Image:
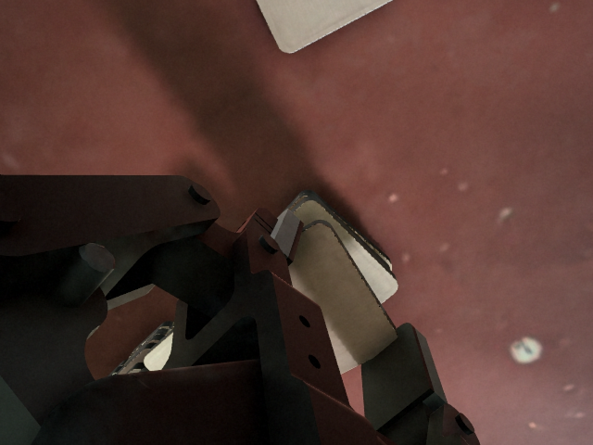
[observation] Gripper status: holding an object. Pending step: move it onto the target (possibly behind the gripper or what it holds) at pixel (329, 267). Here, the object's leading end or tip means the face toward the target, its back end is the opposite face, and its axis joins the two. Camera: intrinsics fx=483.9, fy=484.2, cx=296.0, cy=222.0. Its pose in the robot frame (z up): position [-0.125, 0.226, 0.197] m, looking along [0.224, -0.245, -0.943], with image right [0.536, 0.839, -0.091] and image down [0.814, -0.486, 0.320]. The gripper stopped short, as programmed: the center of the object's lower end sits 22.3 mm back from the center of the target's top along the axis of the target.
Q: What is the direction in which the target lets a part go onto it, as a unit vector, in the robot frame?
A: [0.00, 0.00, -1.00]
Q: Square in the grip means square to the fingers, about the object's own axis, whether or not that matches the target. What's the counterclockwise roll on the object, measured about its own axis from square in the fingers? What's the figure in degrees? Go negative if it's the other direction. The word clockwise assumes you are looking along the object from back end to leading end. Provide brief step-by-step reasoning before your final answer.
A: Across its leading end, its midline runs from (288, 317) to (364, 277)
Square in the fingers, that would run from (295, 325) to (357, 268)
So it's rolled about 14° clockwise
Answer: -14
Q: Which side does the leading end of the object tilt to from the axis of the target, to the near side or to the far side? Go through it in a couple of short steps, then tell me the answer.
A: Leading end at (325, 297)
10 mm back along its center line: (324, 311)
If it were straight, that would be at (324, 313)
The difference has a component of 1.4 px to the near side
At about 2.93 px/mm, that's 1.4 / 2.93 = 0.5 mm
Its back end leans asin(0.5 / 10) = 3° that way, so its leading end points to the far side
Answer: far side
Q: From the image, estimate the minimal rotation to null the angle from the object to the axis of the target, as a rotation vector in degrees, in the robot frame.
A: [1, 3, 0]
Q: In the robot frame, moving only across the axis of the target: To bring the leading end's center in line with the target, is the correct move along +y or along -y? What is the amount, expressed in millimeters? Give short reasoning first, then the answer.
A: Move right ≈ 0.5 mm, along [0.57, 0.82, 0.00]
Move to the far side ≈ -0.8 mm, along [0.82, -0.57, 0.00]
y: 0.5 × 0.82 + -0.8 × -0.57 = 0.9 mm
Answer: +y, 0.9 mm
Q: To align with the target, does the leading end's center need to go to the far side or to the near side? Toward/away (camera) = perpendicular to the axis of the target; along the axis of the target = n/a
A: near side
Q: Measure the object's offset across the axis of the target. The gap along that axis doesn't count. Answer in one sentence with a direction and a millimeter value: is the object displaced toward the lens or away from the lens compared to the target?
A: It is displaced 0.8 mm away from the lens.
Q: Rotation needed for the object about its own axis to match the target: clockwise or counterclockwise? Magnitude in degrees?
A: counterclockwise, 13 deg
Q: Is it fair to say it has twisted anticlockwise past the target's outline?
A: No
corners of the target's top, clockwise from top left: (254, 247), (311, 194), (403, 286), (345, 333)
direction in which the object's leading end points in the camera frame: [0.09, -0.27, 0.96]
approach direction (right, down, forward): [0.09, -0.32, 0.94]
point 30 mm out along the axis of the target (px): (326, 307)
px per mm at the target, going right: 2.7
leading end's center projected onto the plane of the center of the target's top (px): (327, 269)
